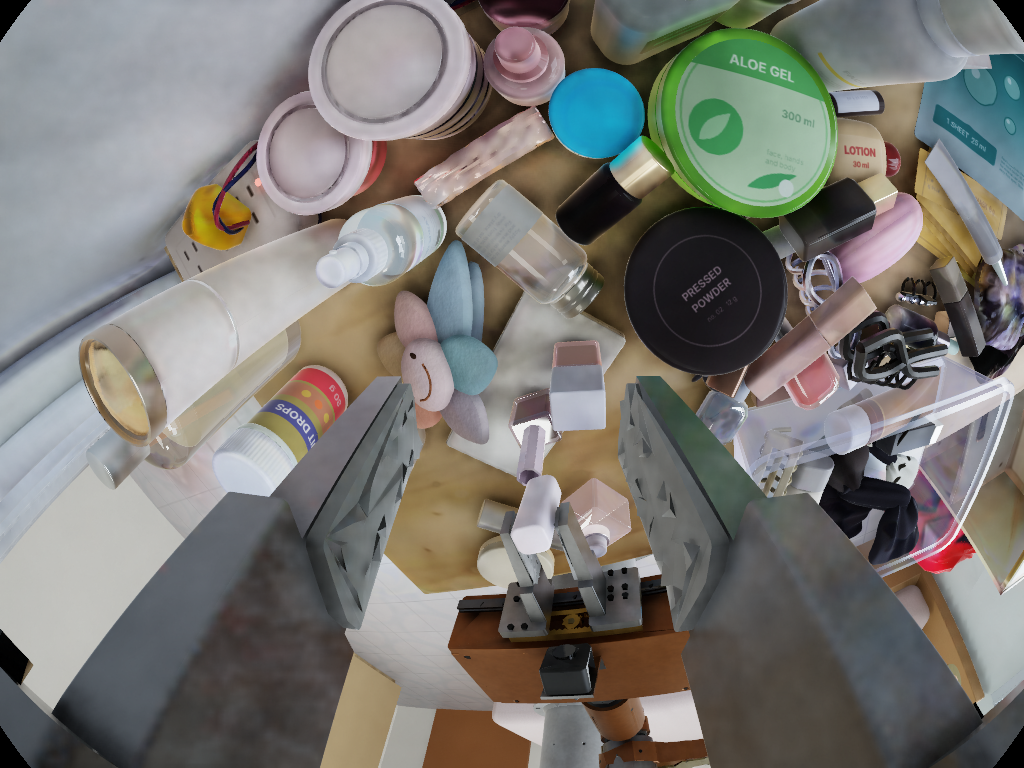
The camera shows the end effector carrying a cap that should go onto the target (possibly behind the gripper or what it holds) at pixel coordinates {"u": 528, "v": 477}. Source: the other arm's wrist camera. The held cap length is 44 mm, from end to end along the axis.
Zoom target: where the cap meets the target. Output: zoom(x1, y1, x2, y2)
zoom(460, 410, 620, 570)
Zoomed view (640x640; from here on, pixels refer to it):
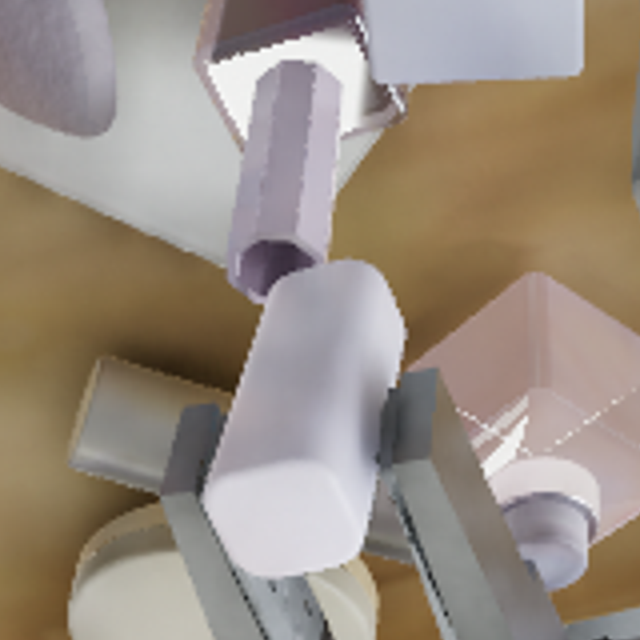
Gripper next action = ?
Tilt the cap's rear end 5° right and 11° to the far side, pivoting on its leading end. Shift the cap 8.9 mm left and 1.6 mm to the far side. Then guide it straight on.
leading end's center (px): (337, 315)
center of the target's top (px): (275, 269)
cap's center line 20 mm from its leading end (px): (314, 402)
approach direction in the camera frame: [0.13, -0.50, 0.86]
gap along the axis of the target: 9.1 mm
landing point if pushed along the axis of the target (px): (342, 268)
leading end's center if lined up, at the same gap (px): (269, 316)
